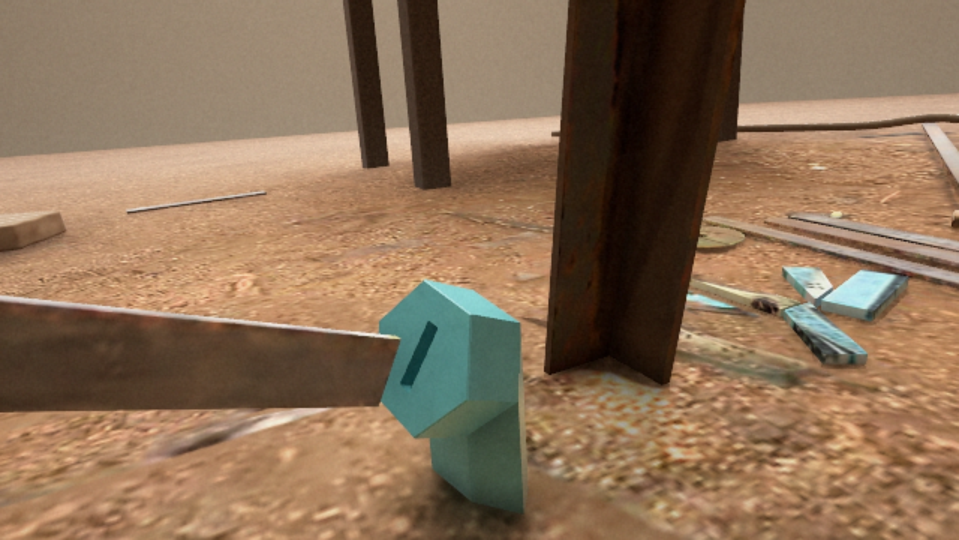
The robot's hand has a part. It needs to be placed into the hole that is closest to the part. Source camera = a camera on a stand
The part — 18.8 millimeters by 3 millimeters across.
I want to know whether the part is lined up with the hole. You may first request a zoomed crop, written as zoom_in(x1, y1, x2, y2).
zoom_in(80, 120, 500, 540)
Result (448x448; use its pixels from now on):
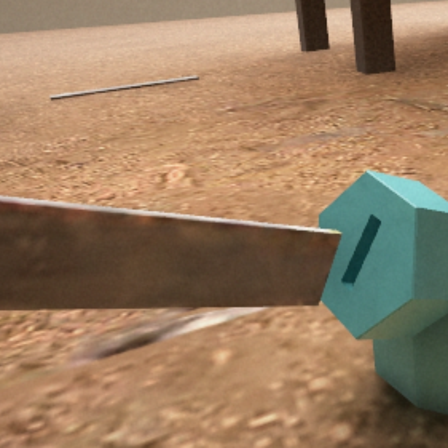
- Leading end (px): (327, 268)
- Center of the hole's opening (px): (360, 252)
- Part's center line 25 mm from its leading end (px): (234, 264)
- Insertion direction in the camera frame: [0.66, 0.18, 0.73]
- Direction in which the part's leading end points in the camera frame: [0.67, 0.16, 0.72]
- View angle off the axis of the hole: 48 deg
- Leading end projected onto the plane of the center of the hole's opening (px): (365, 270)
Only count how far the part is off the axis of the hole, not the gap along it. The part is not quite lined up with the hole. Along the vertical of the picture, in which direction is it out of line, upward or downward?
Downward
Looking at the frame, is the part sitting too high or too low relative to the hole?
Too low
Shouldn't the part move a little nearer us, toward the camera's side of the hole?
No
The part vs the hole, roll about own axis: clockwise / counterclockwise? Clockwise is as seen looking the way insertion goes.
Counterclockwise
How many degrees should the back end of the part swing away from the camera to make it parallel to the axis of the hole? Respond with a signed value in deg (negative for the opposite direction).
0
